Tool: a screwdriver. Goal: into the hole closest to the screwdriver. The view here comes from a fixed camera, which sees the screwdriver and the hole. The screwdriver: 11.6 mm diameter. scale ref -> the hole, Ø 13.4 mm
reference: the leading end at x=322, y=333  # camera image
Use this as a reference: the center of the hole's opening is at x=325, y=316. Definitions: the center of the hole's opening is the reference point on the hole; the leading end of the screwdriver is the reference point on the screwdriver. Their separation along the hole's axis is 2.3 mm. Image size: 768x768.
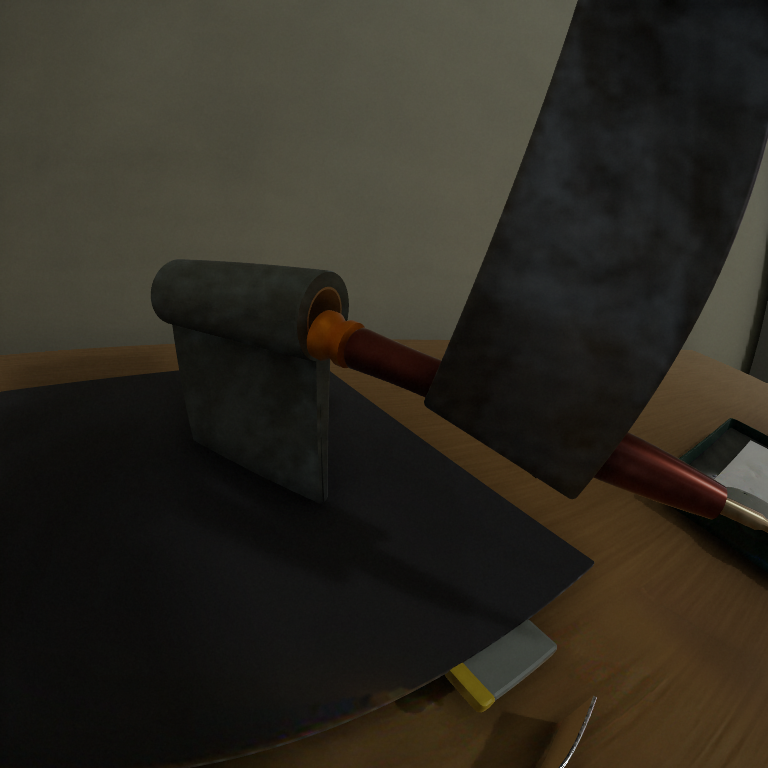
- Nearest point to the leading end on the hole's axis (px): x=333, y=318
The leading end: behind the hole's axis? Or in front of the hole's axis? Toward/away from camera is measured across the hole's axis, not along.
In front
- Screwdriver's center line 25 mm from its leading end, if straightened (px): x=424, y=356
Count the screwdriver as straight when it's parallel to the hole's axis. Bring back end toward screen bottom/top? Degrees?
Toward screen top, 7°
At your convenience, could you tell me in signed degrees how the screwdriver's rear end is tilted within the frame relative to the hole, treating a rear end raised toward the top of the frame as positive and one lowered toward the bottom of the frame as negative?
-7°
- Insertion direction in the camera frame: [-0.90, -0.24, 0.37]
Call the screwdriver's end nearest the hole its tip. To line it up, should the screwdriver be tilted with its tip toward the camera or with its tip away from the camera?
Tilt it 4° with its tip toward the camera.
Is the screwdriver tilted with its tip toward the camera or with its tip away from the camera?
It's tilted 4° with its tip away from the camera.
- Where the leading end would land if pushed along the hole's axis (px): x=314, y=331
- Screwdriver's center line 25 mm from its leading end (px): x=417, y=372
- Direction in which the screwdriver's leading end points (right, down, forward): [-0.83, -0.37, 0.42]
